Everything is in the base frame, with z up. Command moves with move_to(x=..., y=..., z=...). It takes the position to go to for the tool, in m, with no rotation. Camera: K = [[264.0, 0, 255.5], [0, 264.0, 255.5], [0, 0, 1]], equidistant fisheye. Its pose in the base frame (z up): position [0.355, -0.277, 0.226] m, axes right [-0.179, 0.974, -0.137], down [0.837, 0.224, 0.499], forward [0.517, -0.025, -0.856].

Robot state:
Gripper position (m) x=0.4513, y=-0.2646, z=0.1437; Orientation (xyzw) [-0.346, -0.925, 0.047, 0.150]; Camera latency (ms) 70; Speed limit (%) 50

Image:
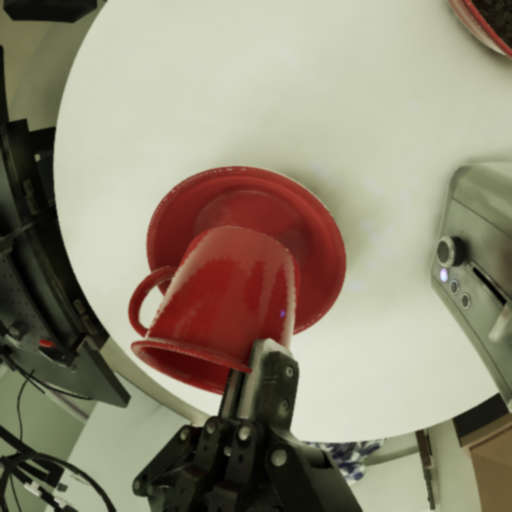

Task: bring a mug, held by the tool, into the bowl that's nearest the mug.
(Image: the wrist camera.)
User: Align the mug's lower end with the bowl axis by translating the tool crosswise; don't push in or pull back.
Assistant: move_to(x=0.4675, y=-0.2676, z=0.1437)
